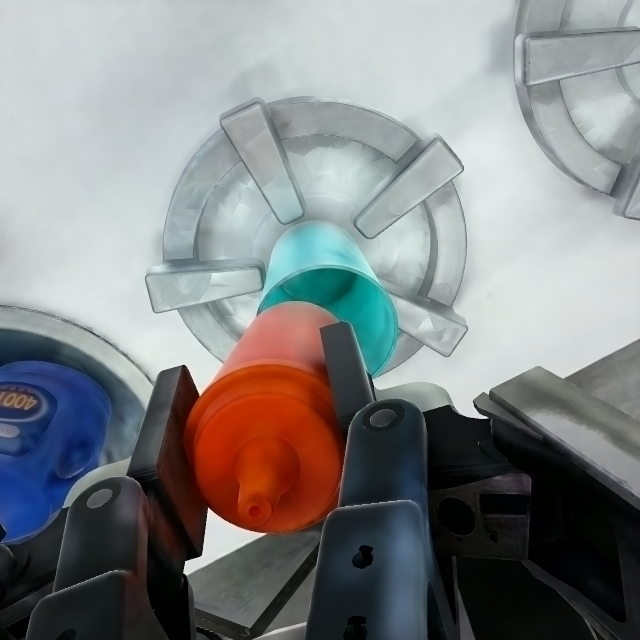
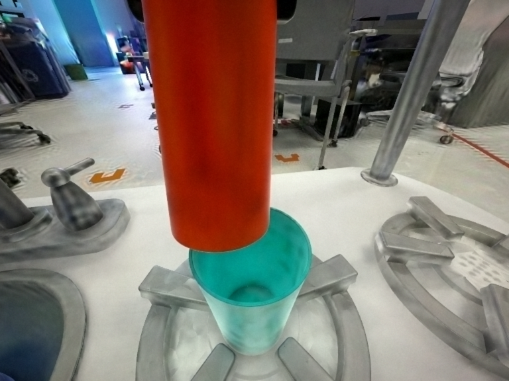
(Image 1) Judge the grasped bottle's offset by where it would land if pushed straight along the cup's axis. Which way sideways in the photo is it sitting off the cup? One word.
left
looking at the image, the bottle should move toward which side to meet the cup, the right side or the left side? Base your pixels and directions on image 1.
the right side
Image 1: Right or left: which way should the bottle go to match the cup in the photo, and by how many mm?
Right, 10.7 mm
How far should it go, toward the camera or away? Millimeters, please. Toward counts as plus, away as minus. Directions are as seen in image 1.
+1.8 mm
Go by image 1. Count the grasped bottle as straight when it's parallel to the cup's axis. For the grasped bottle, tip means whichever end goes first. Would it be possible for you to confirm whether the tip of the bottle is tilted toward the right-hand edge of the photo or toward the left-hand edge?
It is tilted toward the right-hand edge.
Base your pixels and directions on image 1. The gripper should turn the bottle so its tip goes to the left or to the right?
So the tip goes to the left.
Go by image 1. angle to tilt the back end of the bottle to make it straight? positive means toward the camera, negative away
-14°
